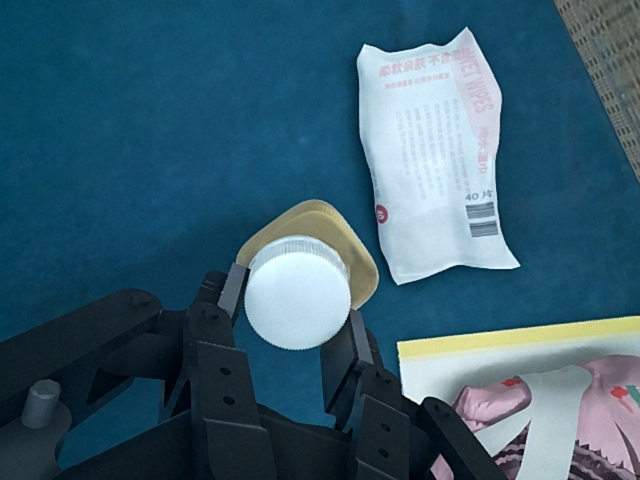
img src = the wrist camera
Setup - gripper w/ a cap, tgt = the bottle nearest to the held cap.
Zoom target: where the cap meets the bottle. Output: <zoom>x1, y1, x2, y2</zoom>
<zoom>200, 160, 420, 380</zoom>
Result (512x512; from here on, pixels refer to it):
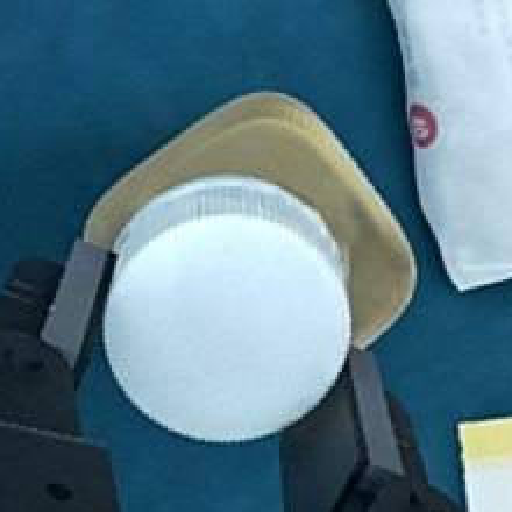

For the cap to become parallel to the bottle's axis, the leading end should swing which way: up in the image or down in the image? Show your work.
Leading end at [225, 288]
10 mm back along its center line: [226, 312]
If it were straight, that would be at [225, 294]
The difference has a component of 17.7 px down in the image
At about 6.57 px/mm, that's 17.7 / 6.57 = 2.7 mm
Its tail end leans asin(2.7 / 10) = 16° that way, so its leading end points up in the image
Answer: down

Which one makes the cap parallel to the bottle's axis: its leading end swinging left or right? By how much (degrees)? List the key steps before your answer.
Leading end at [225, 288]
10 mm back along its center line: [226, 312]
If it were straight, that would be at [225, 294]
The difference has a component of 1.3 px right
At about 6.59 px/mm, that's 1.3 / 6.59 = 0.2 mm
Its tail end leans asin(0.2 / 10) = 1° that way, so its leading end points left
Answer: right, 1°

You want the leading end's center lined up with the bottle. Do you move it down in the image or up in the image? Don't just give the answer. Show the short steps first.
Leading end at [225, 288], bottle at [256, 274]
Gap along the axis ≈ 10.7 mm
Pushed straight on, it lands at [225, 282]
Its miss has a component of 8.1 px down in the image
Scale that way ≈ 5.88 px/mm
Offset = 8.1 / 5.88 = 1.4 mm
Answer: up

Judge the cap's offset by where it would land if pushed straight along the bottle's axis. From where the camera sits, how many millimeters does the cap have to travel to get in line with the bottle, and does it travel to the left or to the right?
5.4 mm, to the right

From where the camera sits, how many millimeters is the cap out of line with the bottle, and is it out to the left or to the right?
5.4 mm, to the left
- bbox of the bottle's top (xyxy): [162, 180, 350, 367]
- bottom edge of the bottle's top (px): [257, 368]
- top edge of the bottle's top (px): [256, 179]
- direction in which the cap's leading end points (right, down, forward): [-0.06, -0.28, 0.96]
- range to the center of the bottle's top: 19.6 cm
